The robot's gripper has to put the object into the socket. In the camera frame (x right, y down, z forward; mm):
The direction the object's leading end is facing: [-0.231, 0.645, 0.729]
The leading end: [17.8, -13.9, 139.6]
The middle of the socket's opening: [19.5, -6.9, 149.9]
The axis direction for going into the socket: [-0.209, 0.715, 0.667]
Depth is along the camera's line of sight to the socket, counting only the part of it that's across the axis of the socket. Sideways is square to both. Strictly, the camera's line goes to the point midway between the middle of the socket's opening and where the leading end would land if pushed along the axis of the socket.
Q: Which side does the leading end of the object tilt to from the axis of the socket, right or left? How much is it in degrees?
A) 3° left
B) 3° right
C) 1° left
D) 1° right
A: A
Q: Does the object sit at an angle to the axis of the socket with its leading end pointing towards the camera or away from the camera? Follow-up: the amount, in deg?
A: 5° away
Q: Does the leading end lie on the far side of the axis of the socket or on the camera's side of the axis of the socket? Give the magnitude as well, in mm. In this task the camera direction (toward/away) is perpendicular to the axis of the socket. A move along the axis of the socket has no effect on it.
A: 3.9 mm to the camera's side
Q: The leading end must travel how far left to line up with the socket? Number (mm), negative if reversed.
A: -3.1
